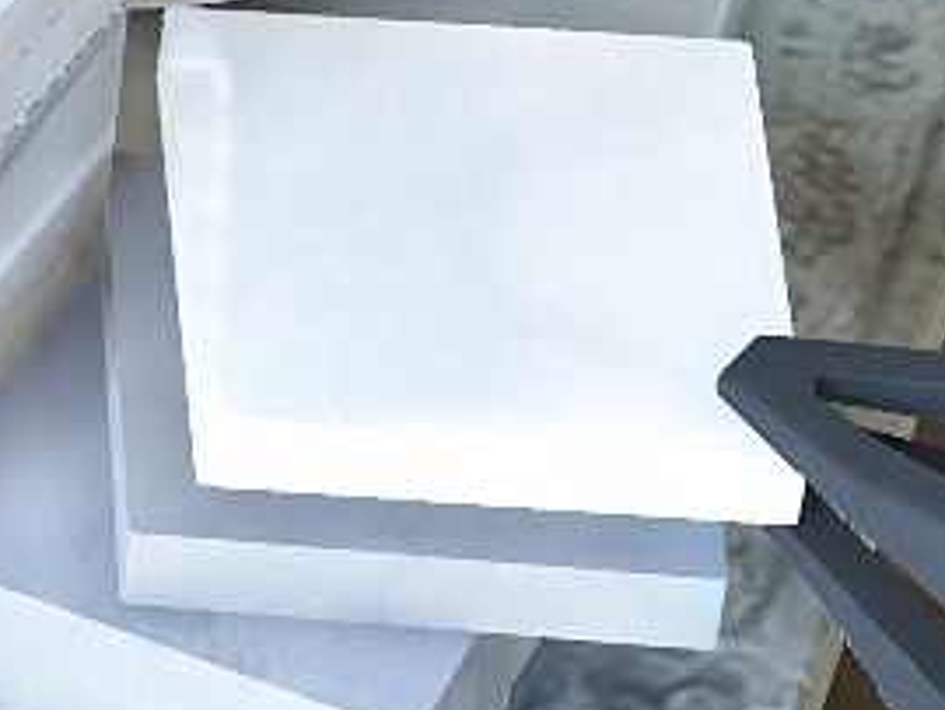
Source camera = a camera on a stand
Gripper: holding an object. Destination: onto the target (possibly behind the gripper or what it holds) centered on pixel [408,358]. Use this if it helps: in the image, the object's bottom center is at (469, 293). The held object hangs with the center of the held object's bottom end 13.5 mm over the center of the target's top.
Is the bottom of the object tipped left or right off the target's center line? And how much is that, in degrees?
1 deg left
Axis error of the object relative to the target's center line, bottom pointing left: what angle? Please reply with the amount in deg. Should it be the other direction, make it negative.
+1
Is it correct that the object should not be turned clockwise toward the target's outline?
No
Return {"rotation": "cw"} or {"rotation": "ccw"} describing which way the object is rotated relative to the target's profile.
{"rotation": "ccw"}
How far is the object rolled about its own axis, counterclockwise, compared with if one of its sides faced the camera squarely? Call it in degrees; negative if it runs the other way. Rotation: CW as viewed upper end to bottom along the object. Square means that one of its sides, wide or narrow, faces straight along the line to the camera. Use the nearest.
+10
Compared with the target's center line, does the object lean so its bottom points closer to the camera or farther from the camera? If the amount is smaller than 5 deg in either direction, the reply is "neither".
neither
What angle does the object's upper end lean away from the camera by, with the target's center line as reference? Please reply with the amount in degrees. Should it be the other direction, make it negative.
-4
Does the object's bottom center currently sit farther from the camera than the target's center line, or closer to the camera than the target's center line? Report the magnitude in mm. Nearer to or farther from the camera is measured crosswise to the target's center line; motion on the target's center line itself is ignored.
2.1 mm farther
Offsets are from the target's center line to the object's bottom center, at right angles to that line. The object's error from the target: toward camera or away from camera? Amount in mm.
Away from camera, 2.1 mm.
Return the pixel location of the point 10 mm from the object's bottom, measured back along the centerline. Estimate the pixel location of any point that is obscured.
(476, 248)
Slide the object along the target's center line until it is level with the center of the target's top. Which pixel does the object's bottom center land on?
(460, 357)
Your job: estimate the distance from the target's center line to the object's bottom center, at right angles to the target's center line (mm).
8.7
